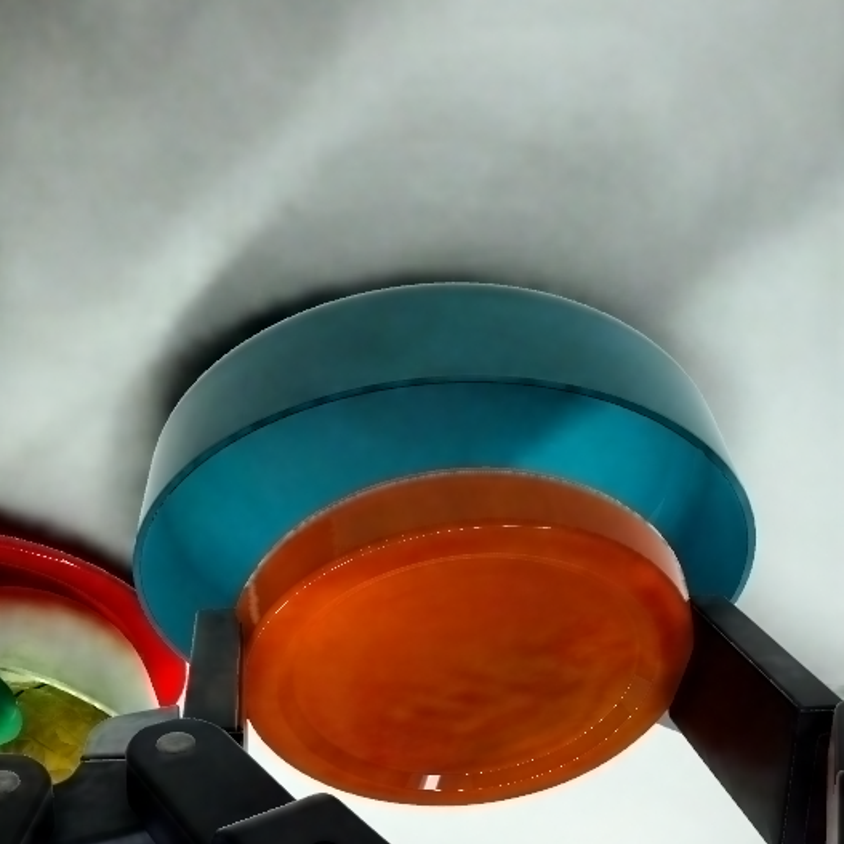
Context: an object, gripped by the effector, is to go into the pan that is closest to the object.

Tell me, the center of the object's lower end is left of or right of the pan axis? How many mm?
2.3 mm right
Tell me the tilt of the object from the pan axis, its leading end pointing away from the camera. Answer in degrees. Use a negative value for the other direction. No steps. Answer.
6
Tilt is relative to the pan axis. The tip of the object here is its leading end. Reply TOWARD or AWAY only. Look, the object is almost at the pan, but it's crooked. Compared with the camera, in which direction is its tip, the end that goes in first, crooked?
AWAY
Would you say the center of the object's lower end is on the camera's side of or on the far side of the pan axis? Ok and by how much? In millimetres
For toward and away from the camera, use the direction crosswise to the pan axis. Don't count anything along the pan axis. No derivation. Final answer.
21.3 mm to the camera's side
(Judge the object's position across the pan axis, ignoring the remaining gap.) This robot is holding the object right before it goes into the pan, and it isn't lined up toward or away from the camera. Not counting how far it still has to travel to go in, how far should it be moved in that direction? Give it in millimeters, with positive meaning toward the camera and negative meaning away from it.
-21.3 mm
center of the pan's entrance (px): (437, 589)
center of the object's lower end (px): (453, 627)
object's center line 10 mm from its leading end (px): (463, 679)
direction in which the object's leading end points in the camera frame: [-0.07, -0.66, 0.75]
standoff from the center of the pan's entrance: 22.0 mm
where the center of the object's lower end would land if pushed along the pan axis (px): (444, 518)
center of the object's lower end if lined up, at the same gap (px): (444, 694)
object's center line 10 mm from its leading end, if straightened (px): (457, 683)
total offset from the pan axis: 21.5 mm
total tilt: 8°
